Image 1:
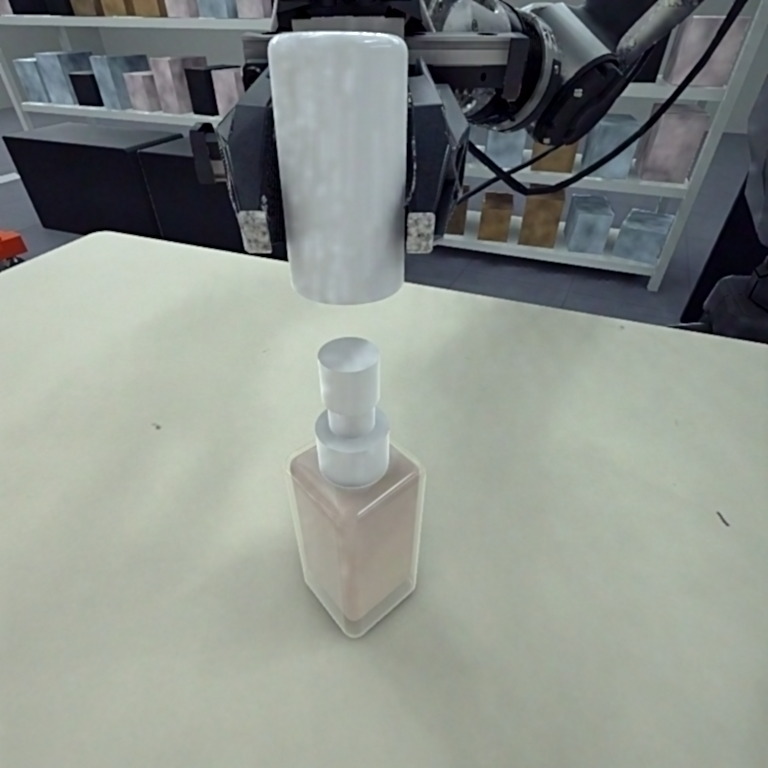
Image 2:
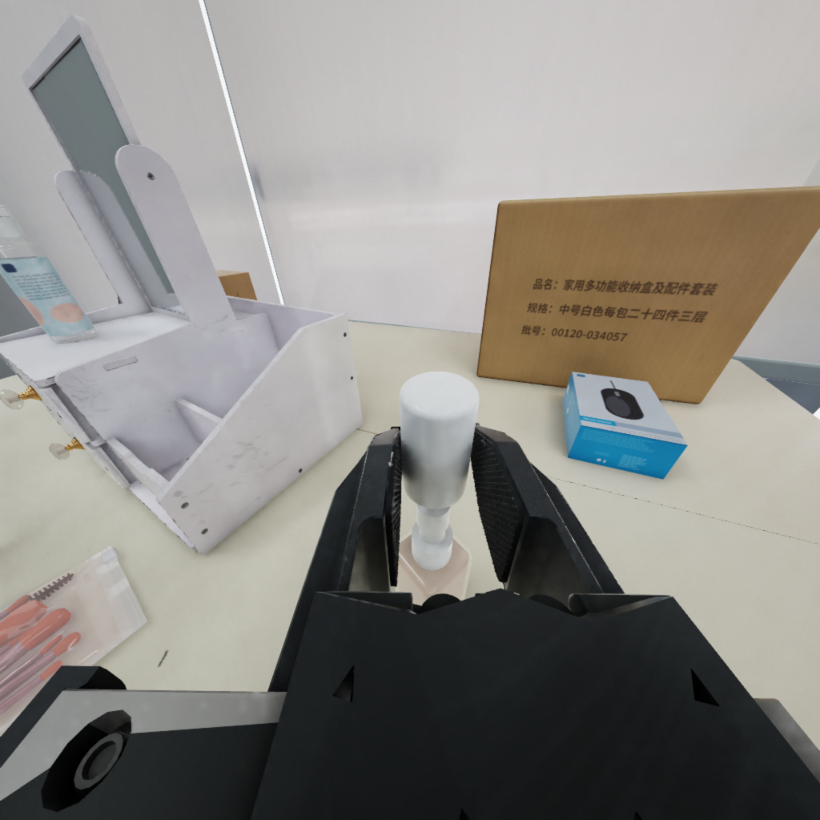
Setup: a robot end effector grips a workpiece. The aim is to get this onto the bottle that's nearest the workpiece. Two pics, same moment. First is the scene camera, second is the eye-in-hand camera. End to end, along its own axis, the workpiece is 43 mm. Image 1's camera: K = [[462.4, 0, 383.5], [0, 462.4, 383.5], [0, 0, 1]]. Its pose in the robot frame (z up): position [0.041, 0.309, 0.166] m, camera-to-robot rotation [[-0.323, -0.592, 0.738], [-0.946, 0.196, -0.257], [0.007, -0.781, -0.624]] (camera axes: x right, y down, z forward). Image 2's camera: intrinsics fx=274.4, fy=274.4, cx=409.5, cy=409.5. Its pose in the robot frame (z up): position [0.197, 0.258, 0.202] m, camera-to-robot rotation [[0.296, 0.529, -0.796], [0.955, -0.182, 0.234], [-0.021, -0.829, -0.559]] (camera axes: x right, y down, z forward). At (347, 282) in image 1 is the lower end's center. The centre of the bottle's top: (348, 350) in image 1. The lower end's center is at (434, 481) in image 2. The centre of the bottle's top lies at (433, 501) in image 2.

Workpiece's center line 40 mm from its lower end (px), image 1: (338, 55)
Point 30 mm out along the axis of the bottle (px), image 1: (342, 221)
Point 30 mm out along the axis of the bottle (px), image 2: (435, 448)
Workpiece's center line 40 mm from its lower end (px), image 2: (438, 396)
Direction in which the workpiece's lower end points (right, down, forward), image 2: [0.02, 0.78, 0.62]
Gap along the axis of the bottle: 1.58 cm
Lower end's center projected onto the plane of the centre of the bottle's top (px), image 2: (433, 507)
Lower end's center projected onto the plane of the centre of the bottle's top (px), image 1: (350, 343)
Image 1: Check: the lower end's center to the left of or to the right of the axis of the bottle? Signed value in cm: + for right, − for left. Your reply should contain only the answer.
0.06
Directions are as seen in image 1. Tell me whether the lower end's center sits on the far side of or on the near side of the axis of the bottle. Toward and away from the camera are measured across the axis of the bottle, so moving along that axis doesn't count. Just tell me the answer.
Far side
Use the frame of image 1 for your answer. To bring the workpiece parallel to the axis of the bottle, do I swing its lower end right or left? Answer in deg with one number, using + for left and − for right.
0
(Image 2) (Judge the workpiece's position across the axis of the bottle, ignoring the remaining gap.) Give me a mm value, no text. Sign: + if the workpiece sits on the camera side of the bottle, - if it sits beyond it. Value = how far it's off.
3.1
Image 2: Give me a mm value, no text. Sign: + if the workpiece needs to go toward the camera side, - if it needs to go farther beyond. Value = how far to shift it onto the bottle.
-3.1
